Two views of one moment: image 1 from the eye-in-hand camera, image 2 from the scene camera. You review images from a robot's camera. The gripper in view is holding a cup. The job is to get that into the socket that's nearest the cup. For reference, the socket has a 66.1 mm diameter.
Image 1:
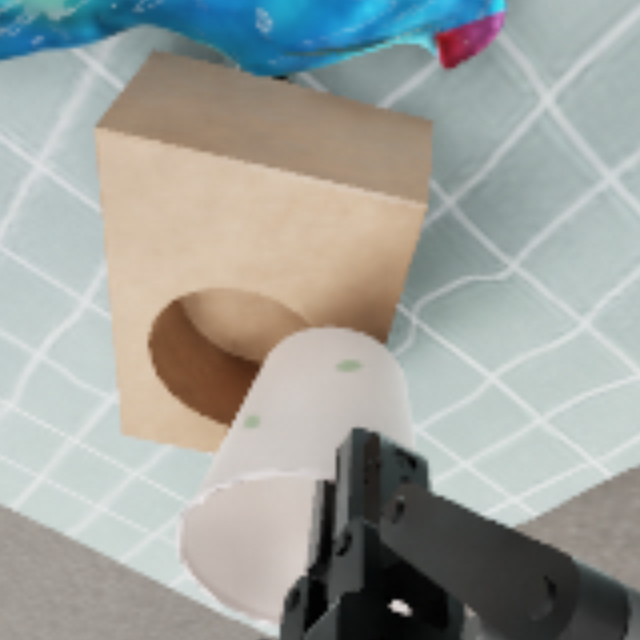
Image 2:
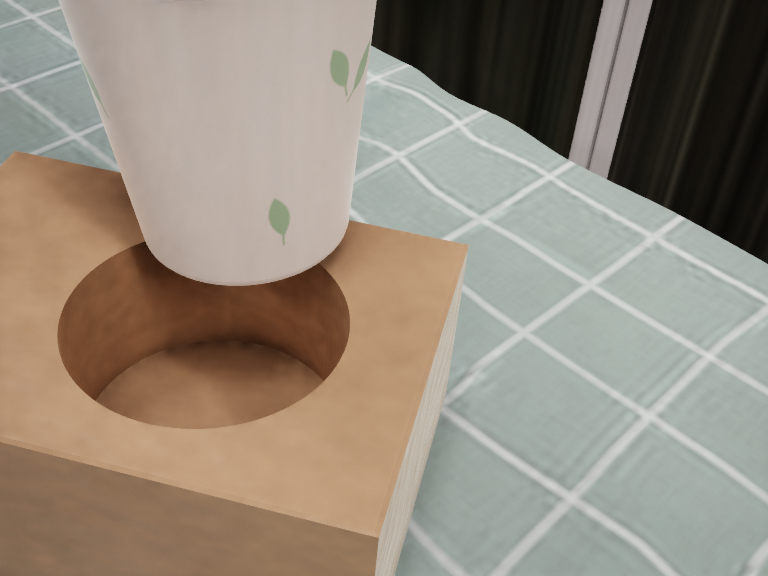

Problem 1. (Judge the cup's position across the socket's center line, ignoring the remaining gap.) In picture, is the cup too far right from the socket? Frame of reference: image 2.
Yes
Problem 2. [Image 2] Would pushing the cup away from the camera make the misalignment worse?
Yes
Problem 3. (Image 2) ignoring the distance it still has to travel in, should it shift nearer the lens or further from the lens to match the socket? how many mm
nearer the lens, 31.9 mm
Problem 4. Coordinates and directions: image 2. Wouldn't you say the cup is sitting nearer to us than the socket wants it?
No
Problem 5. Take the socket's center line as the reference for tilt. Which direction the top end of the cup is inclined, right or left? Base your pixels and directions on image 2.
It is inclined to the left.
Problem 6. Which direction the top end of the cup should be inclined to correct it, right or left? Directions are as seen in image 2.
It should be inclined to the right.
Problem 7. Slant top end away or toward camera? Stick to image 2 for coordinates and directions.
toward
